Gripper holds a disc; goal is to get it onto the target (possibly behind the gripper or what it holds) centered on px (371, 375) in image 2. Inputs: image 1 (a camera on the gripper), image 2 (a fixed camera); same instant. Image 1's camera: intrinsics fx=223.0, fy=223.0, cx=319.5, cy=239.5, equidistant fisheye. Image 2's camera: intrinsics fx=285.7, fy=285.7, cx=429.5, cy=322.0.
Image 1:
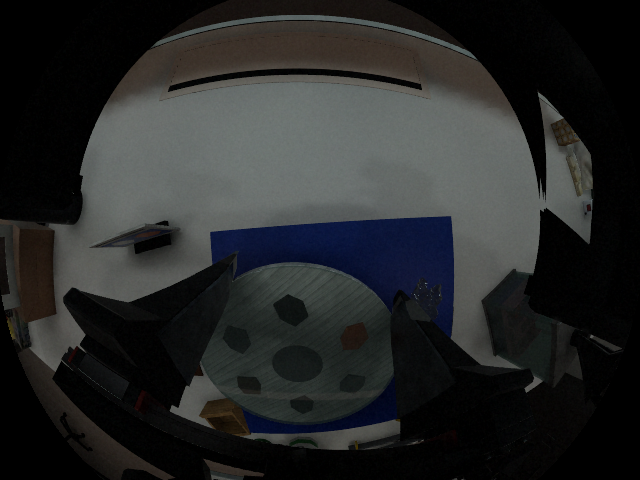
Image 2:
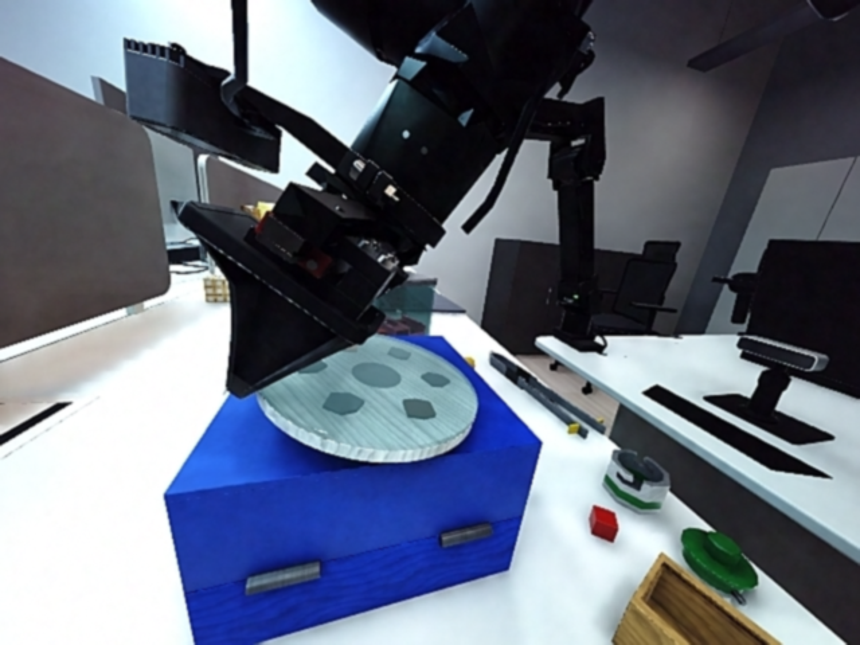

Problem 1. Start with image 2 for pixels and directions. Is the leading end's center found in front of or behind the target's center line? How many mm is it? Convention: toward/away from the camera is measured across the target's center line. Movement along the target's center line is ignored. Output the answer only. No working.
in front, 32.9 mm
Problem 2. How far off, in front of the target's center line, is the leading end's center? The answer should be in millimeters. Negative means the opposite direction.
32.9
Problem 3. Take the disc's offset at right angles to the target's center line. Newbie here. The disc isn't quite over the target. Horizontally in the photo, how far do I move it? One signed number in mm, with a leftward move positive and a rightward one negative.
+2.3 mm
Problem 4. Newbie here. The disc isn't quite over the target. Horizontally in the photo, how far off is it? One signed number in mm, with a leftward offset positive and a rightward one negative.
-2.3 mm
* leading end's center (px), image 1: (297, 358)
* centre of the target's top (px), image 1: (347, 347)
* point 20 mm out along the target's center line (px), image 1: (353, 362)
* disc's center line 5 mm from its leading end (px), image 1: (297, 363)
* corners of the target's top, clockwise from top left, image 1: (209, 231), (451, 215), (439, 405), (249, 433)
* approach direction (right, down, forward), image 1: [-0.06, 0.01, 1.00]
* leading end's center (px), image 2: (374, 383)
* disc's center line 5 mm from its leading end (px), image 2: (376, 376)
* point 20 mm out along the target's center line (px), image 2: (372, 350)
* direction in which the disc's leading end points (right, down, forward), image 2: [-0.26, 0.93, 0.26]
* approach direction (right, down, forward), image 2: [-0.11, 0.95, 0.29]
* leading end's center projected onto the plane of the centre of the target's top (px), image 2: (373, 401)
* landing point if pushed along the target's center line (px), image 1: (298, 349)
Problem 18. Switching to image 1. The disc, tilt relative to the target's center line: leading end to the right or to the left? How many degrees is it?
right, 2.5°
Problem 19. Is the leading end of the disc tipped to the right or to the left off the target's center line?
right
